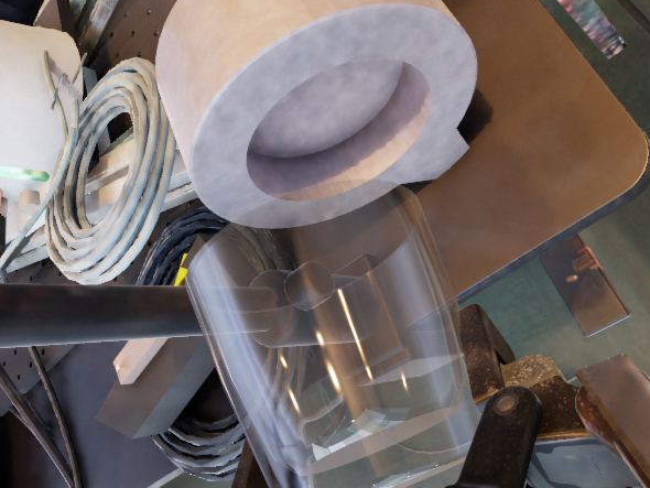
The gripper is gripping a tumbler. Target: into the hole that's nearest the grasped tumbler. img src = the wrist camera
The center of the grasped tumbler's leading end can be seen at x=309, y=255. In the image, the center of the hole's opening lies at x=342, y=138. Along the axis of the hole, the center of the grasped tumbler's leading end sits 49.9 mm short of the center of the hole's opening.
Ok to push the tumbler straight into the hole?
No. Swing the tumbler's back end 3 deg right, pivoting on its leading end. Move the tumbler 29 mm right and 22 mm farther from the camera. Then slide it straight in.
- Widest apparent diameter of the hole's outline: 202 px
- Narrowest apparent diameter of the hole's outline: 118 px
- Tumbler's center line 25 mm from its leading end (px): x=336, y=326
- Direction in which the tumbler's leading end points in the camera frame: [-0.36, -0.82, 0.45]
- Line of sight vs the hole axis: 55 deg
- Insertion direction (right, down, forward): [-0.41, -0.80, 0.45]
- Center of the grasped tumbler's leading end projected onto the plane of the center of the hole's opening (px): x=257, y=140
